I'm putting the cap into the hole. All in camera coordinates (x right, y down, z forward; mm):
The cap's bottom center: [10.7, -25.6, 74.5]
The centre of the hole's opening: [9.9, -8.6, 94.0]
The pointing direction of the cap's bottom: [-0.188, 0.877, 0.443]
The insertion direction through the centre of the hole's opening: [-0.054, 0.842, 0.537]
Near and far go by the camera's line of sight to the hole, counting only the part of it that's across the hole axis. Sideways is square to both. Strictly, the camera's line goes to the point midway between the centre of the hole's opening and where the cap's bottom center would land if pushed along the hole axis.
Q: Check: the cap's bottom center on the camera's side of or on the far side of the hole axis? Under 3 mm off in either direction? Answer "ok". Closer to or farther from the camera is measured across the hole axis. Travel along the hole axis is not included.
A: camera's side

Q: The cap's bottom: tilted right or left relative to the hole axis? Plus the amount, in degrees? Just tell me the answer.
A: 7° left

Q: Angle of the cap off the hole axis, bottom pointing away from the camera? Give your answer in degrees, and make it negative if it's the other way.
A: -7

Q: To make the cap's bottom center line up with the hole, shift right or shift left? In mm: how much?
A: 1 mm left
